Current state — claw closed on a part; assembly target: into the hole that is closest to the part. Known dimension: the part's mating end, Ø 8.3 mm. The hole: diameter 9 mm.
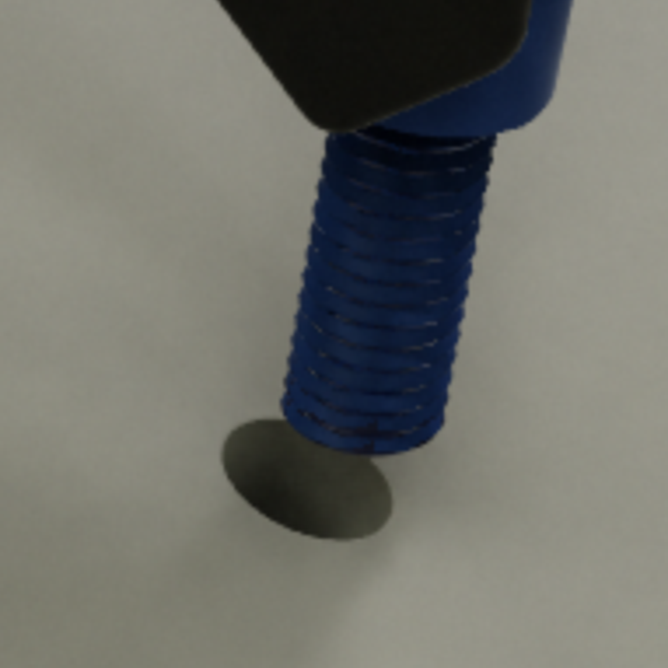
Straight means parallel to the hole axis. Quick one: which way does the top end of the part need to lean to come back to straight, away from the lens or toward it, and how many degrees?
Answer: Toward the lens, 2°
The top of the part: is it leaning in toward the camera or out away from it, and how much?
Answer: Out away from the camera, 2 degrees
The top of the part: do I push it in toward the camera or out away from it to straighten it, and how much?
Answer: In toward the camera, 2 degrees
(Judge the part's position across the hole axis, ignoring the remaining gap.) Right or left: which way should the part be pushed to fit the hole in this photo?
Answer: It should be pushed to the left.
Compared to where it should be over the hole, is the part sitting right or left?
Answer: right
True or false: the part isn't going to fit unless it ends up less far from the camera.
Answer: True
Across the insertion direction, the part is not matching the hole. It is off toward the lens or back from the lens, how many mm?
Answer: Back from the lens, 1.4 mm.
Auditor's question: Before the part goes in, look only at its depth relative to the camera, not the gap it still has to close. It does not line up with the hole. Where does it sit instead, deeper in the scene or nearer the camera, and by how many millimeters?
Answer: Deeper in the scene, 1.4 mm
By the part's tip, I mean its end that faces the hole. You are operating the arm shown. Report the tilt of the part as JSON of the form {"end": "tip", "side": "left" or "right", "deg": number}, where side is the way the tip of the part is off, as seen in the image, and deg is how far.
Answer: {"end": "tip", "side": "right", "deg": 12}
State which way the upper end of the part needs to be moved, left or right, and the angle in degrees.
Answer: Right, 12 degrees
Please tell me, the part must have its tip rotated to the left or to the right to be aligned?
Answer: To the left.
